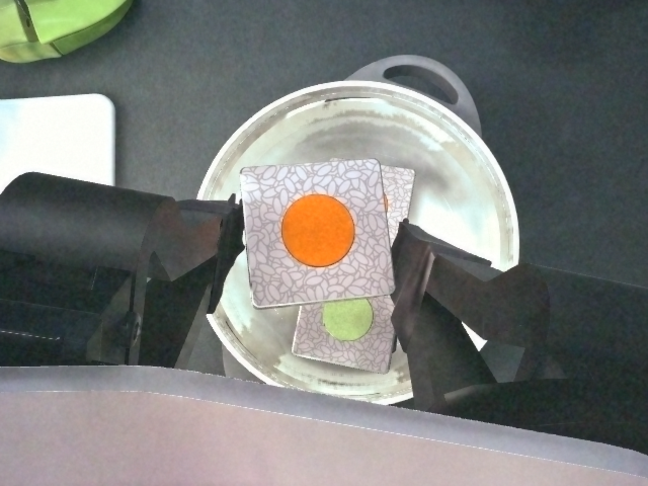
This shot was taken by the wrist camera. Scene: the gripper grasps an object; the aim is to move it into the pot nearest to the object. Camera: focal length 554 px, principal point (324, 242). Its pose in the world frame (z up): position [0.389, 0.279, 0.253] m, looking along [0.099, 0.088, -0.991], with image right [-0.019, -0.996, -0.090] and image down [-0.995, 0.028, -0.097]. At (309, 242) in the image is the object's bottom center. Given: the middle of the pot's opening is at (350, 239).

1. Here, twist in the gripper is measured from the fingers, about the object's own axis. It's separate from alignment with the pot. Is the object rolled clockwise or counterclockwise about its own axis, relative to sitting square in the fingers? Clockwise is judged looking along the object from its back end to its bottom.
counterclockwise

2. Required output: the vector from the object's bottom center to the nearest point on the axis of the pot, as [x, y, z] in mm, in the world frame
[4.2, -10.6, 0.0]

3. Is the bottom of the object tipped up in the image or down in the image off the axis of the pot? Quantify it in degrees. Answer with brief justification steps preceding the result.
Bottom at (309, 242)
20 mm back along its center line: (317, 232)
If it were straight, that would be at (300, 235)
The difference has a component of 2.5 px up in the image
At about 3.89 px/mm, that's 2.5 / 3.89 = 0.6 mm
Its back end leans asin(0.6 / 20) = 2° that way, so its bottom points down in the image
Answer: down, 2°

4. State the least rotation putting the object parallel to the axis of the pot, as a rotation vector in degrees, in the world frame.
[-13, -2, 0]

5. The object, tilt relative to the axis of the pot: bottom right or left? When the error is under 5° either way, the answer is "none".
left

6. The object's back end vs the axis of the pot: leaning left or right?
right

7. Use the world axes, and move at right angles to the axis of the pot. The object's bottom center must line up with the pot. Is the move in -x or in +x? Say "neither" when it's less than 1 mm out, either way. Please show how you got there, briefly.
Move right ≈ 10.5 mm, along [-0.02, -1.00, 0.00]
Move down in the image ≈ -4.4 mm, along [-1.00, 0.02, 0.00]
x: 10.5 × -0.02 + -4.4 × -1.0 = 4.2 mm
Answer: +x

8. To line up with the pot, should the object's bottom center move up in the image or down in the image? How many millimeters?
up, 4.4 mm

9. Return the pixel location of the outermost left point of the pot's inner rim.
(195, 241)

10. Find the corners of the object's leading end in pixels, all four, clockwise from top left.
(240, 187), (363, 178), (377, 297), (251, 311)

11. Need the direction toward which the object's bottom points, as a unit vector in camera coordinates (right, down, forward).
[-0.14, 0.13, 0.98]

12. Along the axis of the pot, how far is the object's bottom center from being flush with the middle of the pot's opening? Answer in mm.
Unclear from nearly end-on: probably 22 to 43 mm. A side view would help.

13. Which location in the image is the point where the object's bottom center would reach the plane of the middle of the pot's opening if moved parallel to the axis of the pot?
(320, 252)
